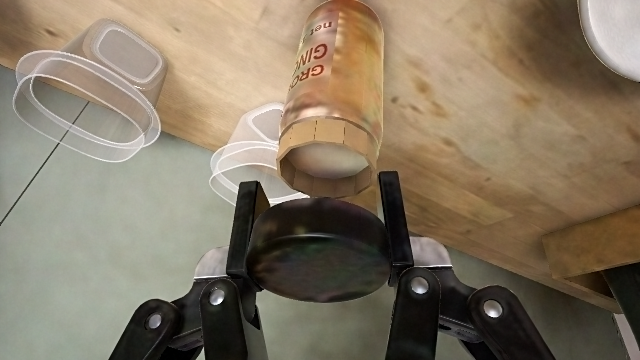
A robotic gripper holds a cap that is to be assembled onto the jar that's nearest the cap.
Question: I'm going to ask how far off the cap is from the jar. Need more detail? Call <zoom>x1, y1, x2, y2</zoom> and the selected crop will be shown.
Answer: <zoom>210, 80, 450, 320</zoom>
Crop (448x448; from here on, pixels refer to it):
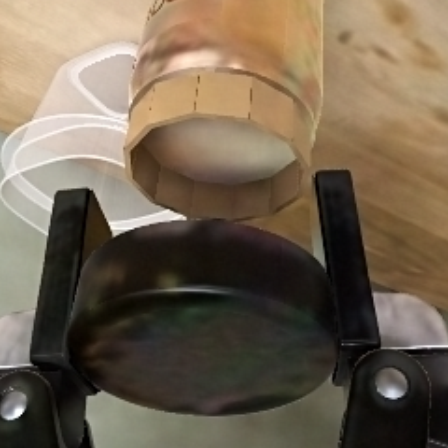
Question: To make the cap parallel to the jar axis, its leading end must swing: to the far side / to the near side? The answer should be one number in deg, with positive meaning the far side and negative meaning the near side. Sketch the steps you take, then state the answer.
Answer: If it were straight, the cap would be seen about 66° from end-on
It's seen about 59° from end-on
Its tail end leans 66 - 59 = 7° to the near side, so its leading end points to the far side
=> -7
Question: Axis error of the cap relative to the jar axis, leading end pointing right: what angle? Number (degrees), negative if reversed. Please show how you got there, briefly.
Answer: Leading end at (205, 293)
10 mm back along its center line: (203, 341)
If it were straight, that would be at (200, 343)
The difference has a component of 3.0 px right
At about 5.45 px/mm, that's 3.0 / 5.45 = 0.6 mm
Its tail end leans asin(0.6 / 10) = 3° that way, so its leading end points left
=> -3
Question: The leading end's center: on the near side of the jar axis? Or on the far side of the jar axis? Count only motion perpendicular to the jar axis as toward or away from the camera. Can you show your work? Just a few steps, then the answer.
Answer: Leading end at (205, 293), jar at (216, 173)
Gap along the axis ≈ 31.0 mm
Pushed straight on, it lands at (219, 164)
Its miss has a component of 9.8 px to the near side
Scale that way ≈ 2.6 px/mm
Offset = 9.8 / 2.6 = 3.8 mm
=> near side
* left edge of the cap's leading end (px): (80, 285)
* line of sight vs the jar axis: 55°
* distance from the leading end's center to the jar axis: 3.8 mm
